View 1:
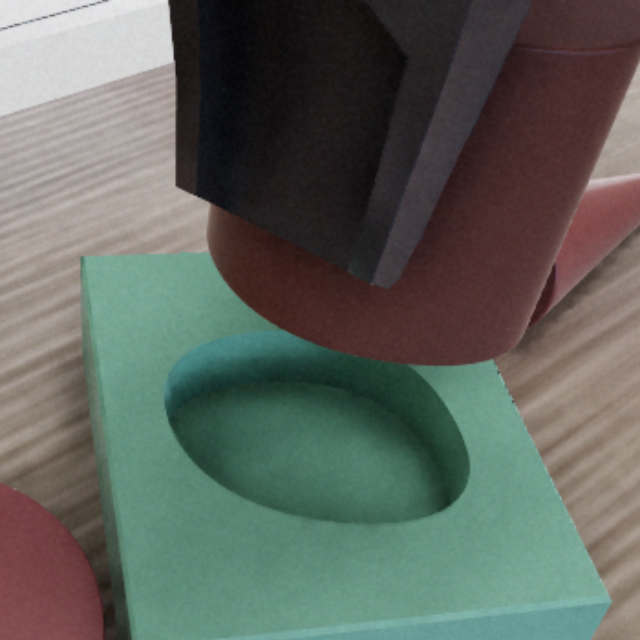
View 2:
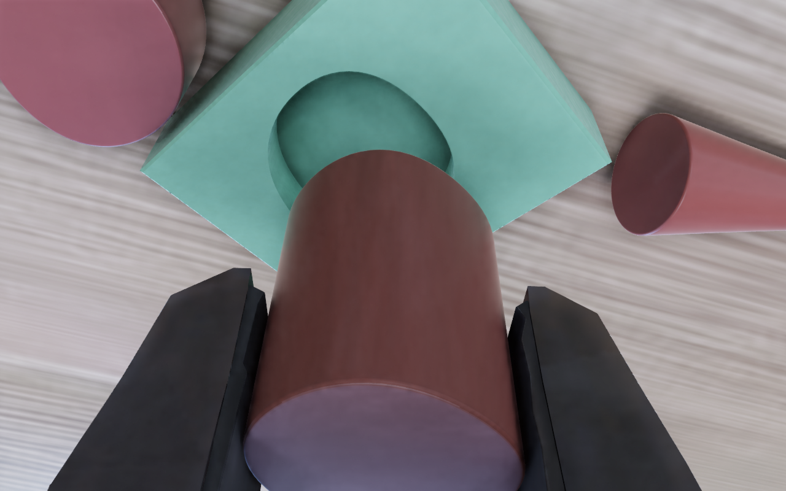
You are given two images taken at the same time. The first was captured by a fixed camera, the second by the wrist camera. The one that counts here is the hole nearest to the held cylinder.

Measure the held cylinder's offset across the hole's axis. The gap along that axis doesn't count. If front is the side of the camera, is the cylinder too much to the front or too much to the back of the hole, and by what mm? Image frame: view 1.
Too much to the back, 6.0 mm.

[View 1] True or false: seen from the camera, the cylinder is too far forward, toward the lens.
False

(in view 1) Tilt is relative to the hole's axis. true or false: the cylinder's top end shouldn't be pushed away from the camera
false

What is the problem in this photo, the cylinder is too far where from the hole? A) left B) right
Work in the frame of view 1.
B

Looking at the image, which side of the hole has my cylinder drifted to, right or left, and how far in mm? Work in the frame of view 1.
Right, 2.2 mm

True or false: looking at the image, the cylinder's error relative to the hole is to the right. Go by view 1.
True

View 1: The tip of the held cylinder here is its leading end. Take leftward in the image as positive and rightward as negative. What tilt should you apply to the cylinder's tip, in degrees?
-3°

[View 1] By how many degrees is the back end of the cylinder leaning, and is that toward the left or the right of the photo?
3°, toward the right.
